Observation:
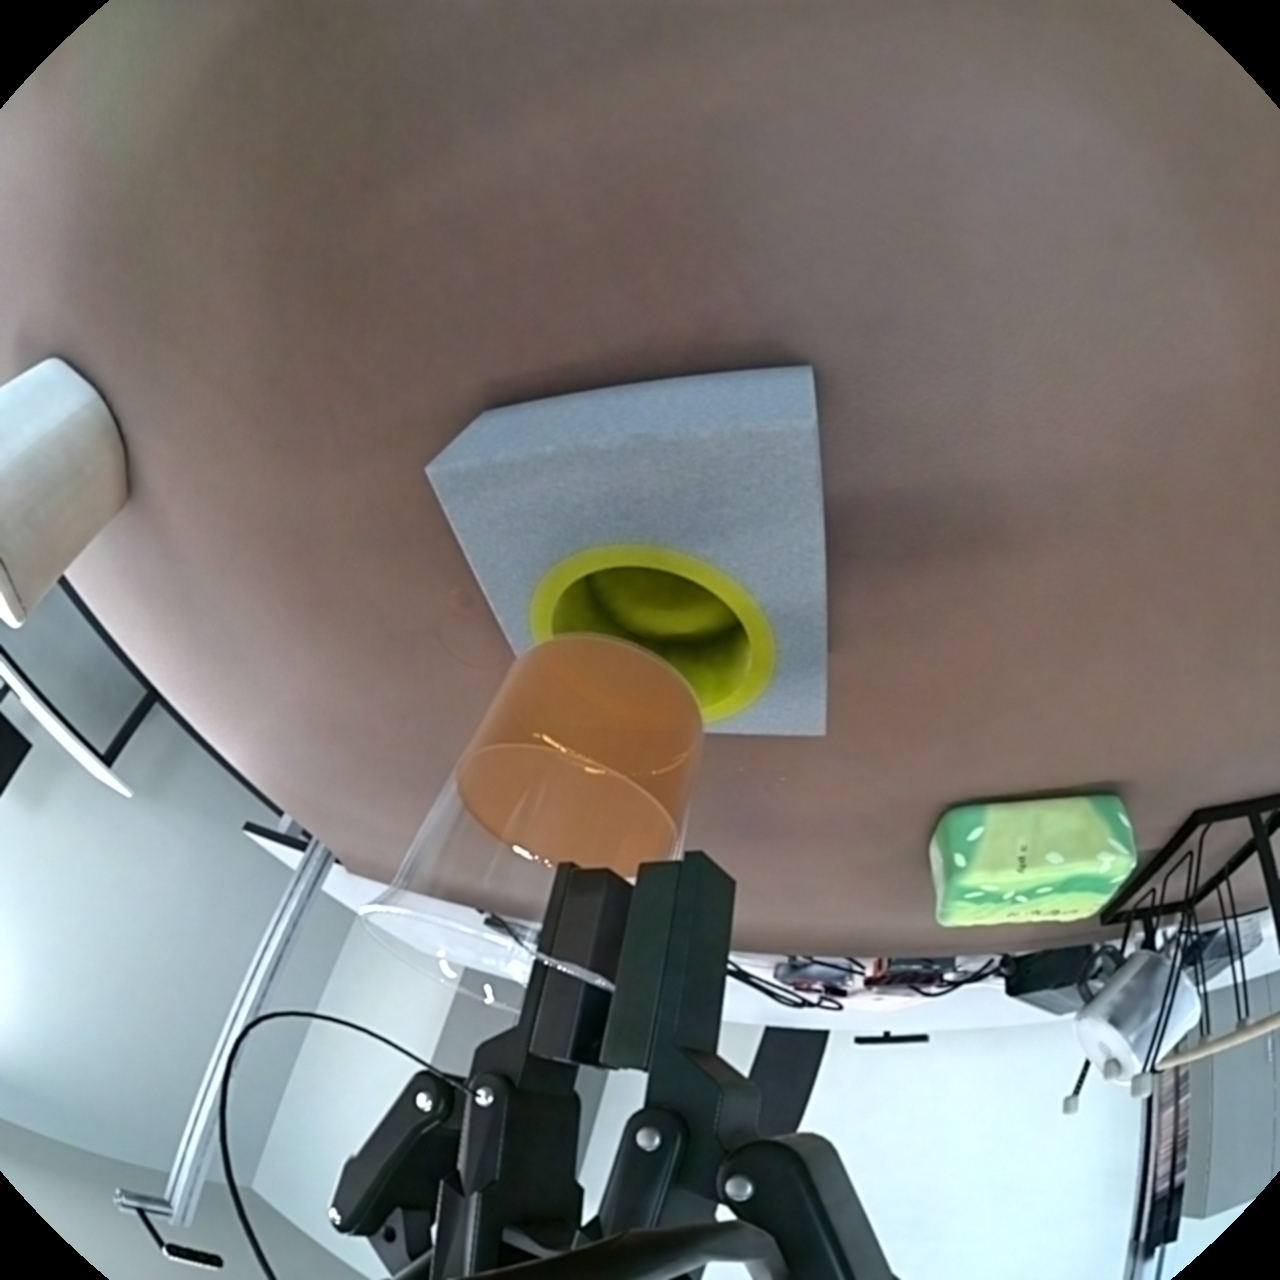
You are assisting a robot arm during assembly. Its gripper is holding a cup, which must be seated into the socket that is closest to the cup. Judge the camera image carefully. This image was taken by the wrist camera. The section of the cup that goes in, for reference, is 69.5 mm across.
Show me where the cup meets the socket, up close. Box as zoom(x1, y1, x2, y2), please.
zoom(390, 540, 1030, 1180)
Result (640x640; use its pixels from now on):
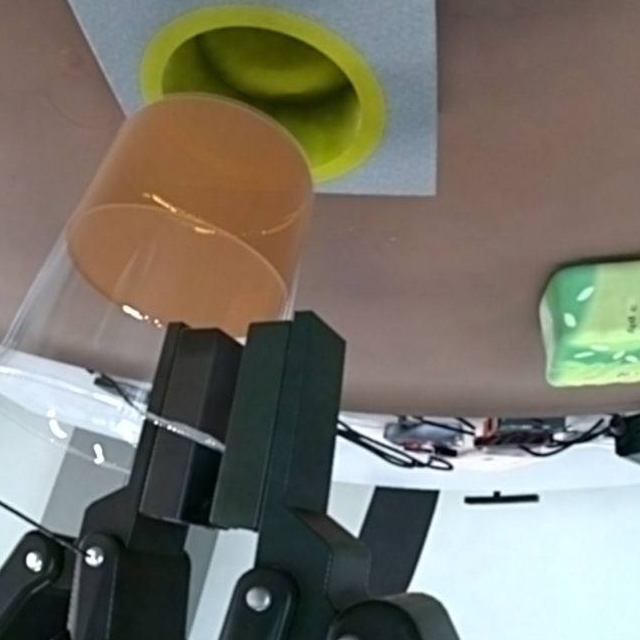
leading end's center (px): [215, 166]
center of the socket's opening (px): [258, 107]
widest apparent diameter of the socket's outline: 205 px
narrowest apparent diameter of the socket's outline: 138 px
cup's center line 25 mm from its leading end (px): [194, 223]
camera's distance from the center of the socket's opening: 21.0 cm
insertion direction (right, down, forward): [0.23, -0.70, 0.68]
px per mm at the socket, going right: 2.7
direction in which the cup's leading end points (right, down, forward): [0.22, -0.63, 0.74]
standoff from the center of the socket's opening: 28.9 mm
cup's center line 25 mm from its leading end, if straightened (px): [194, 227]
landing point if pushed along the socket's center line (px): [236, 106]

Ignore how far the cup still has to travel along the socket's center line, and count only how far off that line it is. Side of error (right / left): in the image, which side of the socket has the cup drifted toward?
Left

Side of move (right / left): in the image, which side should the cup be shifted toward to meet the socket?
Right

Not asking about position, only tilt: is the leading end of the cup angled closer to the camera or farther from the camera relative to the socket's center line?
farther

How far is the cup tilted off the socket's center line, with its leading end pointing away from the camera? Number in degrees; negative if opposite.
6

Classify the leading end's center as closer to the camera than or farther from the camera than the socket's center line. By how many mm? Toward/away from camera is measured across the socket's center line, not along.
3.0 mm farther

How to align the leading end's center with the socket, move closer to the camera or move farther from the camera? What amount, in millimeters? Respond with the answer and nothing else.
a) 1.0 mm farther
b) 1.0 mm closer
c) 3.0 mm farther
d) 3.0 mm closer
d
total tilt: 6°
